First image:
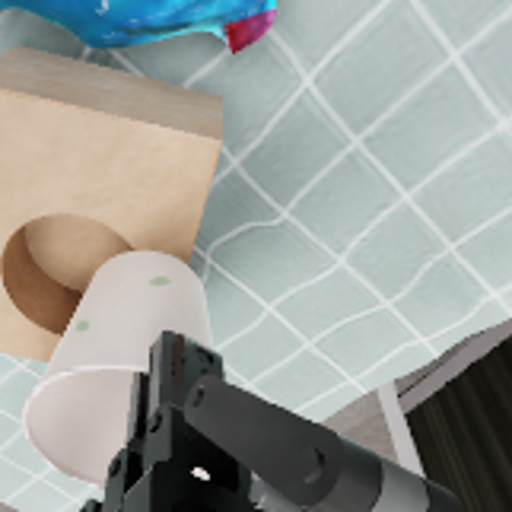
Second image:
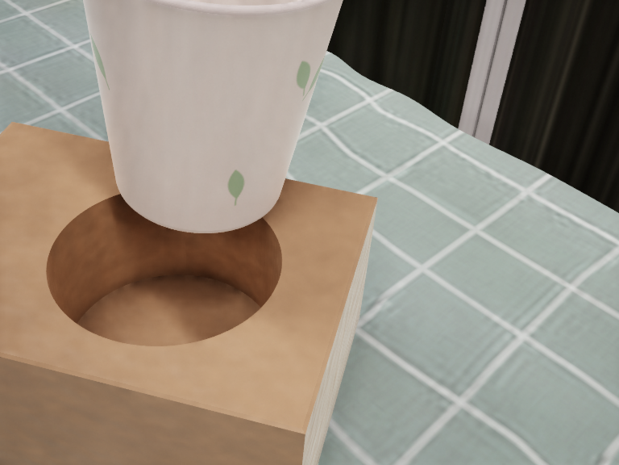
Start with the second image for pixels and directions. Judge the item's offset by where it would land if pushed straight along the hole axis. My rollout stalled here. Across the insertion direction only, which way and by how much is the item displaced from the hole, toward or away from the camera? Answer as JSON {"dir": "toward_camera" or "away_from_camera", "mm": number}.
{"dir": "away_from_camera", "mm": 31.9}
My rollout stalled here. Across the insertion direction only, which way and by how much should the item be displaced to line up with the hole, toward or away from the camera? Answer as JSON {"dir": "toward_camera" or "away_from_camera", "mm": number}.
{"dir": "toward_camera", "mm": 31.9}
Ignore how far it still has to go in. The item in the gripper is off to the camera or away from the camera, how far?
Away from the camera, 31.9 mm.
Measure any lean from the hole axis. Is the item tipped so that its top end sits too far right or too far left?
right
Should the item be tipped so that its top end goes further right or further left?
left
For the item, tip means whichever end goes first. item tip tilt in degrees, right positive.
-4
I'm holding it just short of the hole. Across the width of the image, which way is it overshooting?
To the right.
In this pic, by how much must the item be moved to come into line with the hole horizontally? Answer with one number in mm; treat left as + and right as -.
+10.9 mm
